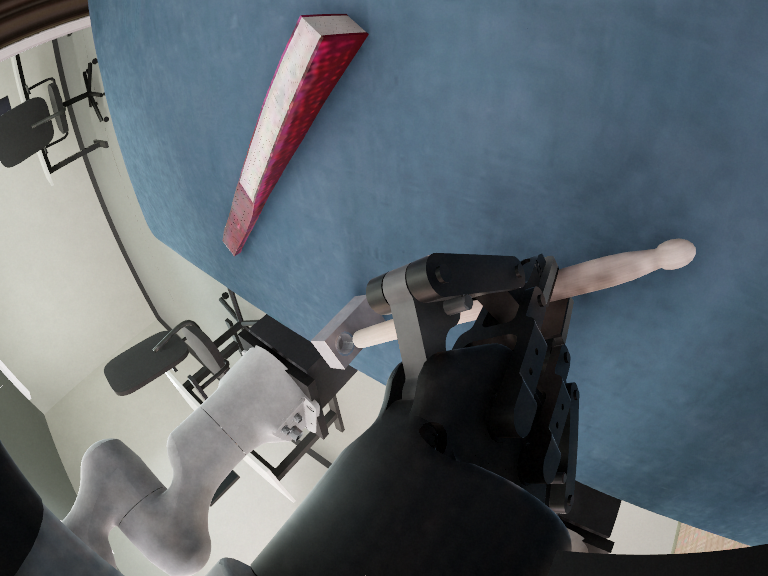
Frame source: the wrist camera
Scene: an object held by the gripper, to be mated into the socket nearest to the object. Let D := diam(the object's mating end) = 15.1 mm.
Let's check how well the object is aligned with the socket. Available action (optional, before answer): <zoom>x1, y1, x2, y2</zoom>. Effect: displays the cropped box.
<zoom>320, 300, 430, 410</zoom>
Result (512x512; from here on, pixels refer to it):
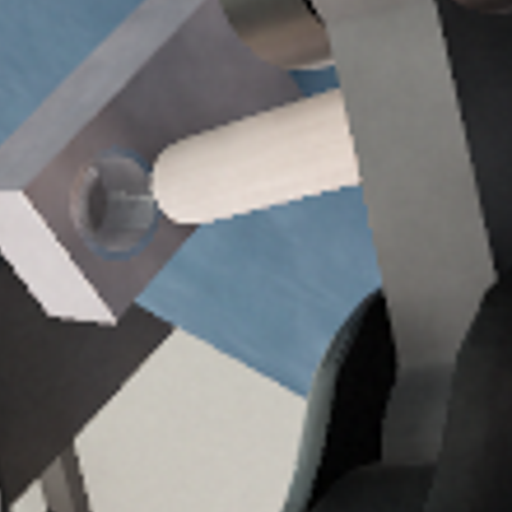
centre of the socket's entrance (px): [117, 203]
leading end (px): [180, 184]
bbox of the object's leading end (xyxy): [147, 146, 212, 223]
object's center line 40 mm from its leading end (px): [330, 148]
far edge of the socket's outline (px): [155, 204]
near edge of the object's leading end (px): [147, 184]
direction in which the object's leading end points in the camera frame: [-0.64, 0.25, 0.73]
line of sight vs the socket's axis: 37 degrees
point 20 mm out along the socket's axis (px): [188, 205]
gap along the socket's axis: 11.3 mm
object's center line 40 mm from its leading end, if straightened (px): [340, 185]
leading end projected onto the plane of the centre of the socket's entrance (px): [141, 184]
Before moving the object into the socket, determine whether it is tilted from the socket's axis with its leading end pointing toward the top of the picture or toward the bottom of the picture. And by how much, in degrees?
down, 8 degrees
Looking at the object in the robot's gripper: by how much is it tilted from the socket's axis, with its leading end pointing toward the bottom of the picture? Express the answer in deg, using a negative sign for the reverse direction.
8
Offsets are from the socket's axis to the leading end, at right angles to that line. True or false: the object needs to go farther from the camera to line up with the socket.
False
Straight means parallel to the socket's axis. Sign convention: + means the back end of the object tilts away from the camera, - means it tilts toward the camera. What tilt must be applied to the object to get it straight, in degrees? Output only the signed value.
+3
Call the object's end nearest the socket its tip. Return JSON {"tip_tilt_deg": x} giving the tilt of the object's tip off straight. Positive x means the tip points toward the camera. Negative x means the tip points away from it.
{"tip_tilt_deg": -3}
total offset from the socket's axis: 6.3 mm
